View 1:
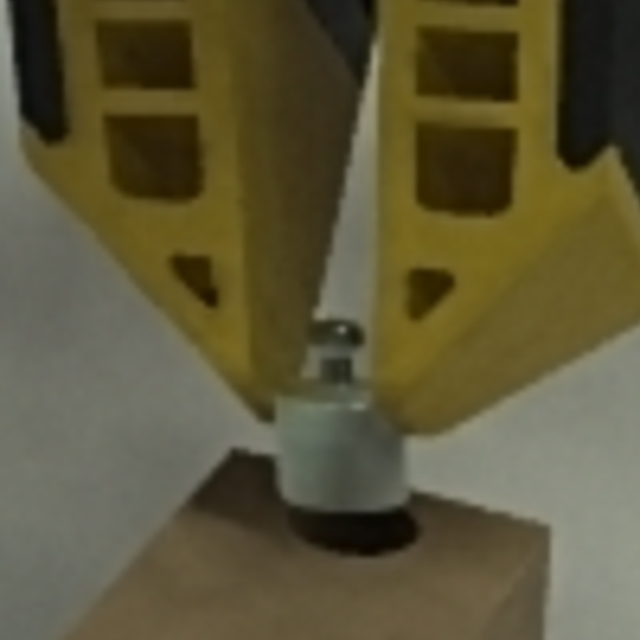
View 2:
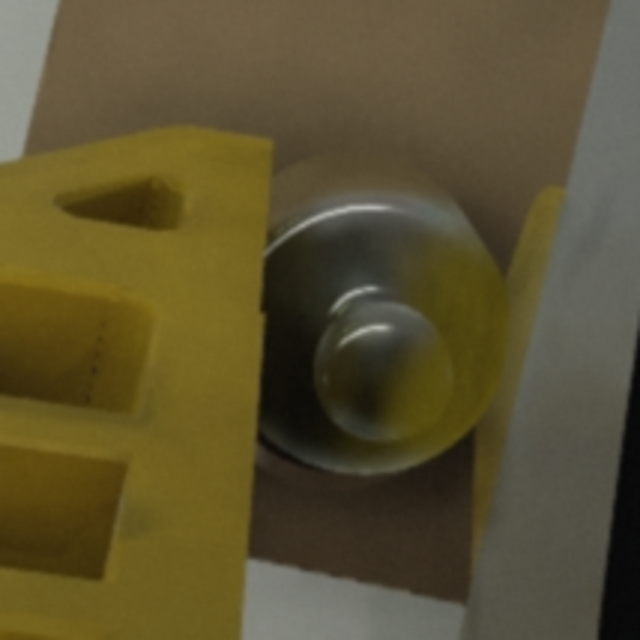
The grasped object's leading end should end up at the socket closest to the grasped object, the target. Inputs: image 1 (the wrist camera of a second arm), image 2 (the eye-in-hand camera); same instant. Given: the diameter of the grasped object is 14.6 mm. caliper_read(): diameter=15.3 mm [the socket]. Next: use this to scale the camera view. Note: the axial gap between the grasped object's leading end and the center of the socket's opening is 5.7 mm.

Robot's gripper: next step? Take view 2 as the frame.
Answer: Swing the grasped object's rear end 5° to the left and 13° toward the top of the picture, pivoting on its leading end. Move the grasped object 1 mm to the left and 4 mm toward the bottom of the picture. Then push it straight in.
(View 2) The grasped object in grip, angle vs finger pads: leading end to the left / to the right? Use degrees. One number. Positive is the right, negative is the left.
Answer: +1
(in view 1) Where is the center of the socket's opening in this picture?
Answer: [353, 524]
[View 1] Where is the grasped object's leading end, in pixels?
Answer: [344, 498]
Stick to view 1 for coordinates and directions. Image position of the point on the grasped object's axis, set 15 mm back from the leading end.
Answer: [337, 372]
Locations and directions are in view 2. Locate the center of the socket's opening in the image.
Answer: [336, 355]
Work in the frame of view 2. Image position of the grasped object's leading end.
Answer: [348, 278]
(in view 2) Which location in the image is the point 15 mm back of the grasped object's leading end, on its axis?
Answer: [373, 347]
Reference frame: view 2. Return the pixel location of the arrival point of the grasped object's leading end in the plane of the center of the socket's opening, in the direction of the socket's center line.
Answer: [348, 278]
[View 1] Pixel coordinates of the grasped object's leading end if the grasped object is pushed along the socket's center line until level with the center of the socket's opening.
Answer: [343, 541]
